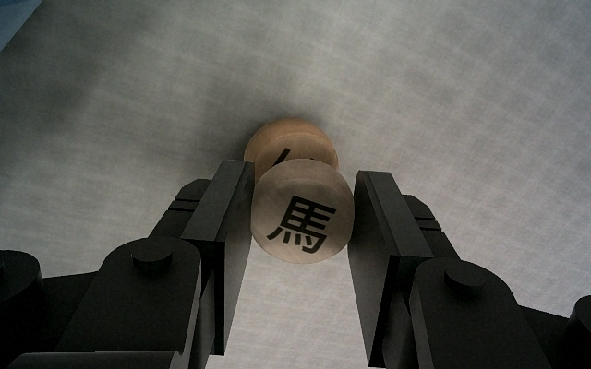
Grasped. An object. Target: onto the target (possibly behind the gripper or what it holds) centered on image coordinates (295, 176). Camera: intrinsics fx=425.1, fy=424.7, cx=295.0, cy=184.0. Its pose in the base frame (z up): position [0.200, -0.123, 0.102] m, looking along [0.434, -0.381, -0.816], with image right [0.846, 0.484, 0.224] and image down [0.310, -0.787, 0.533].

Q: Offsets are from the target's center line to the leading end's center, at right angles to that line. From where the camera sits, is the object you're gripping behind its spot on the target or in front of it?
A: Behind
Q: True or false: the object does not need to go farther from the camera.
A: True
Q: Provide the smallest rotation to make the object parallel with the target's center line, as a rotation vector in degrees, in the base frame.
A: [-5, 14, 0]
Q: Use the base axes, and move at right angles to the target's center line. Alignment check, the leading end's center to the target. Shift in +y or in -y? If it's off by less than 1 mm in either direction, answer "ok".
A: +y
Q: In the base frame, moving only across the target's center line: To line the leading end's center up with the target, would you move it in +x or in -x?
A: -x
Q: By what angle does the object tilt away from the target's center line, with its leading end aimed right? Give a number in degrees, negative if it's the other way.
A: +13
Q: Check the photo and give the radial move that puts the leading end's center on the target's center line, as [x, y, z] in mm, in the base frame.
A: [-1.5, 2.3, 0.0]
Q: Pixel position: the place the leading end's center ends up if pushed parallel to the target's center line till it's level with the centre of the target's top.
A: [295, 184]
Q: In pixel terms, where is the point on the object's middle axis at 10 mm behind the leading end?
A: [301, 224]
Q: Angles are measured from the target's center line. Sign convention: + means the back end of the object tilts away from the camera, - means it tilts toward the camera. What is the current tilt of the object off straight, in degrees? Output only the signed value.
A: -7
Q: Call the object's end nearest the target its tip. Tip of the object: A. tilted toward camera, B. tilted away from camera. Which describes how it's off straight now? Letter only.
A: B
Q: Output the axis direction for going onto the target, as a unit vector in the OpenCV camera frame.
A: [-0.22, -0.53, 0.82]
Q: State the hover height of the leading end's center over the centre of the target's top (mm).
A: 7.4 mm
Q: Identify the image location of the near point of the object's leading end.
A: [286, 158]
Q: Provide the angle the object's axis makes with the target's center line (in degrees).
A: 15°
